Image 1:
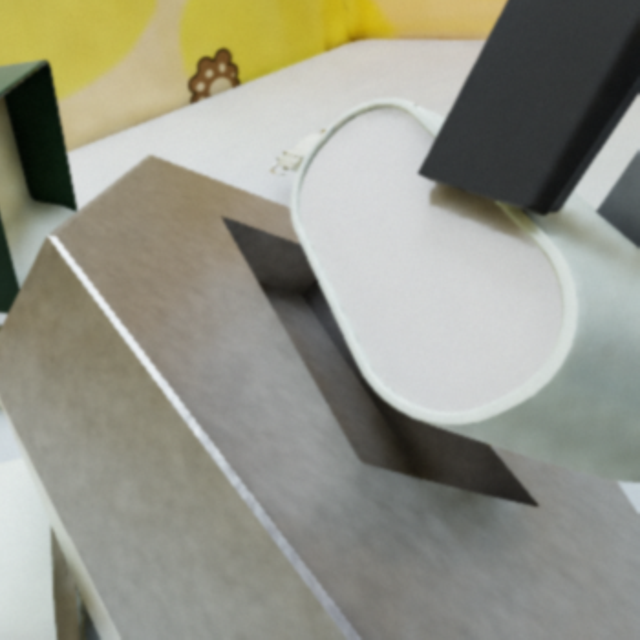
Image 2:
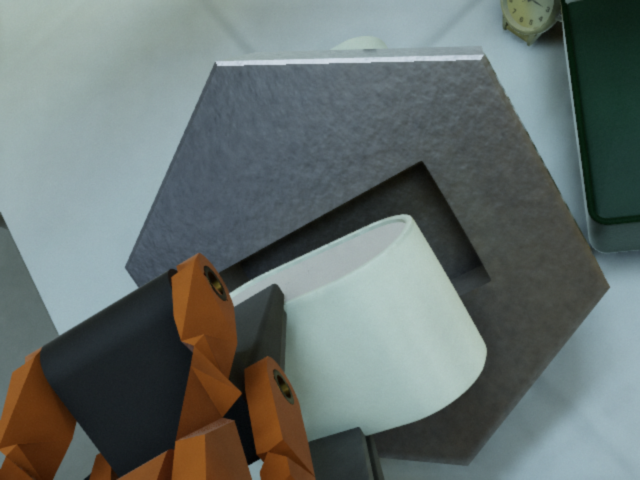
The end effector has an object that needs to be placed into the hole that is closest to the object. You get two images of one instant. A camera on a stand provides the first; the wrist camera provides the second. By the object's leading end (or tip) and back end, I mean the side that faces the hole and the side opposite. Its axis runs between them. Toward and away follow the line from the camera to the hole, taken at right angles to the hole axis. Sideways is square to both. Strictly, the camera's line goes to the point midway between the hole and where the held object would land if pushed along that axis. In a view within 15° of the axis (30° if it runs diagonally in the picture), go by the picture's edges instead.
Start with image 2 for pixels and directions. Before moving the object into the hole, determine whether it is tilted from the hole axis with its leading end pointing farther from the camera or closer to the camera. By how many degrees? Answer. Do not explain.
closer, 8°

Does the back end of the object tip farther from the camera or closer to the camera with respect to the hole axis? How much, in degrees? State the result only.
farther, 8°

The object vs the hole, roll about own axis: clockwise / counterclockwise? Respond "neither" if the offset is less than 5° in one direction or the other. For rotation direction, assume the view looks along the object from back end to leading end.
neither

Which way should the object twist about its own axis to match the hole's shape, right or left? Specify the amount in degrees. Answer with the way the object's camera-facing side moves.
left, 1°

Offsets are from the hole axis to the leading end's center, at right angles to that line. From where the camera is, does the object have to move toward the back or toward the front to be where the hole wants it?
front

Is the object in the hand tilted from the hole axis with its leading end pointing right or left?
right

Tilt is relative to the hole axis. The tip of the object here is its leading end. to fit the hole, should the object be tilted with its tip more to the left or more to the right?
left
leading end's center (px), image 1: (392, 317)
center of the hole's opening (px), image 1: (344, 329)
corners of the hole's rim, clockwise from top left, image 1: (219, 215), (335, 257), (542, 509), (361, 464)
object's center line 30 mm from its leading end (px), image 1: (511, 232)
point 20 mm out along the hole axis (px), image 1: (403, 268)
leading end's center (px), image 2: (349, 306)
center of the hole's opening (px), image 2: (349, 277)
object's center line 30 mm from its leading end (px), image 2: (318, 360)
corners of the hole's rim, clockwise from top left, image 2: (217, 273), (422, 159), (493, 281), (286, 378)
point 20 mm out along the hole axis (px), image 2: (338, 303)
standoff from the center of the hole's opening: 8.2 mm
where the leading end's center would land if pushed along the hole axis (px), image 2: (353, 295)
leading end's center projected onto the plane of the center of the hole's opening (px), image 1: (368, 341)
